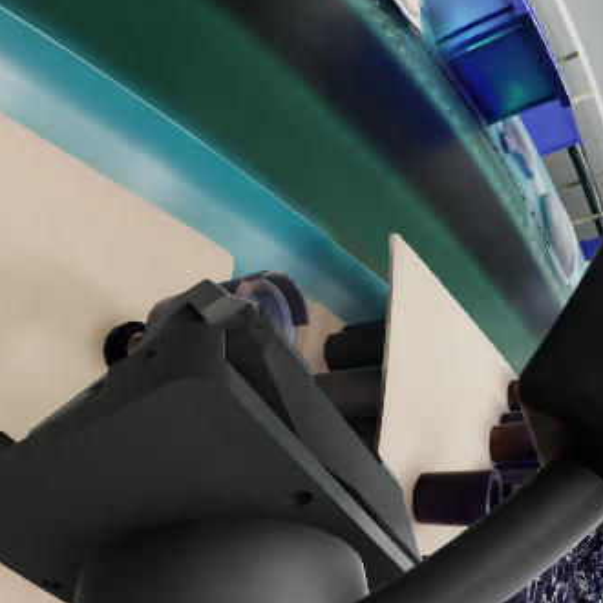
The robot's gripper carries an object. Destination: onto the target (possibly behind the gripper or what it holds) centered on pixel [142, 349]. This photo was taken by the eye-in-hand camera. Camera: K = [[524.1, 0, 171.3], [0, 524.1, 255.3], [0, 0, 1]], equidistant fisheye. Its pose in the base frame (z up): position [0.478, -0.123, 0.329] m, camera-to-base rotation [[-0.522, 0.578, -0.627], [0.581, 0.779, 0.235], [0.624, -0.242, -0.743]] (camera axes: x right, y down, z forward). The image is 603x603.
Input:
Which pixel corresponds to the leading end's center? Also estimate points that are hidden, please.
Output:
(176, 337)
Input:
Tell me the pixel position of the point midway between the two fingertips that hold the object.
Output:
(220, 320)
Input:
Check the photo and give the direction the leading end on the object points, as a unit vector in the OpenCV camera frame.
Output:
[-0.64, 0.23, 0.74]
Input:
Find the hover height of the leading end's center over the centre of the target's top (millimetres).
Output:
26.7 mm
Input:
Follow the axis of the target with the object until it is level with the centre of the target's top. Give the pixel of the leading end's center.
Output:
(135, 345)
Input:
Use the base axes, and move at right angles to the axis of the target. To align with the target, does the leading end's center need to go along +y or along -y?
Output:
+y
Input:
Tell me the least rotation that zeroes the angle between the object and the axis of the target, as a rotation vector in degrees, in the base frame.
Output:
[1, 0, 0]
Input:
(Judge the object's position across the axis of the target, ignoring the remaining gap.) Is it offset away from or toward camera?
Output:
Toward
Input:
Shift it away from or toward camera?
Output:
Away
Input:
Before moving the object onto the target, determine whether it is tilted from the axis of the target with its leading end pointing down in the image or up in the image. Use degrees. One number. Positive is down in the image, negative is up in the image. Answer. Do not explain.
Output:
-1
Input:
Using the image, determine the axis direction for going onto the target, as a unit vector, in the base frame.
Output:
[0.00, 0.00, -1.00]
